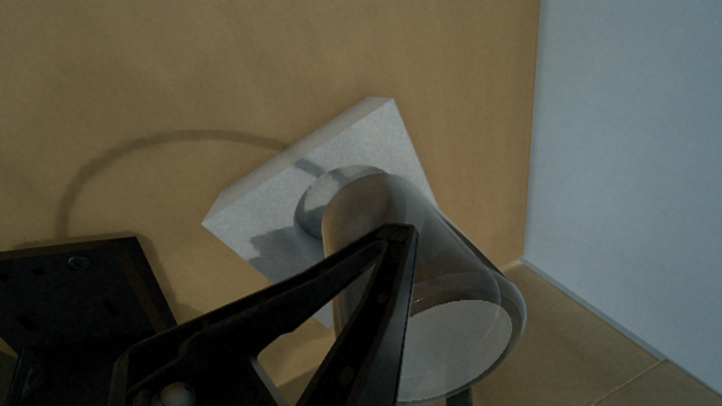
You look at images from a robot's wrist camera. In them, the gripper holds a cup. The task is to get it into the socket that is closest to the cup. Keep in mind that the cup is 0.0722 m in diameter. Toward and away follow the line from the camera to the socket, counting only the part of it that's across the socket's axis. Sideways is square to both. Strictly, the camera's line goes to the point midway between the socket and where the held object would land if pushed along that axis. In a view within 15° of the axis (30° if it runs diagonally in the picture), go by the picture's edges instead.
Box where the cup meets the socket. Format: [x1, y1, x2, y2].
[220, 76, 550, 406]
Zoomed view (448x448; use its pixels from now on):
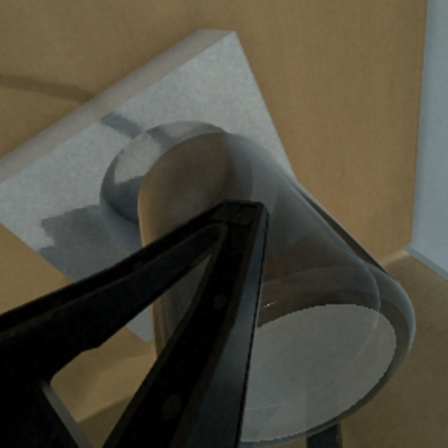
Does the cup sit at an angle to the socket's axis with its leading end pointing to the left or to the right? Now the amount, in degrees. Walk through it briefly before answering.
Leading end at [212, 203]
50 mm back along its center line: [248, 277]
If it were straight, that would be at [262, 274]
The difference has a component of 13.6 px to the left
At about 2.87 px/mm, that's 13.6 / 2.87 = 4.7 mm
Its tail end leans asin(4.7 / 50) = 5° that way, so its leading end points to the right
=> right, 5°
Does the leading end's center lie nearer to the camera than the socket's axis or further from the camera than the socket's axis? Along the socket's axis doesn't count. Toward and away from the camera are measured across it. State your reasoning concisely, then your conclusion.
Leading end at [212, 203], socket at [181, 197]
Gap along the axis ≈ 4.3 mm
Pushed straight in, it lands at [209, 198]
Its miss has a component of 16.0 px further from the camera
Scale that way ≈ 1.67 px/mm
Offset = 16.0 / 1.67 = 9.6 mm
=> further
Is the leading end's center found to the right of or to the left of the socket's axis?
right
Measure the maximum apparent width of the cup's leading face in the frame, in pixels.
148 px
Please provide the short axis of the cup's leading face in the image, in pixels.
123 px
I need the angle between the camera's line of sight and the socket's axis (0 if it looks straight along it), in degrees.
33°
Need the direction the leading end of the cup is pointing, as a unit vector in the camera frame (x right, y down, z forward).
[-0.19, -0.43, 0.88]
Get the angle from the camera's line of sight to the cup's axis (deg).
35°
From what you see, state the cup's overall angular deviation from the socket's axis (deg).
6°
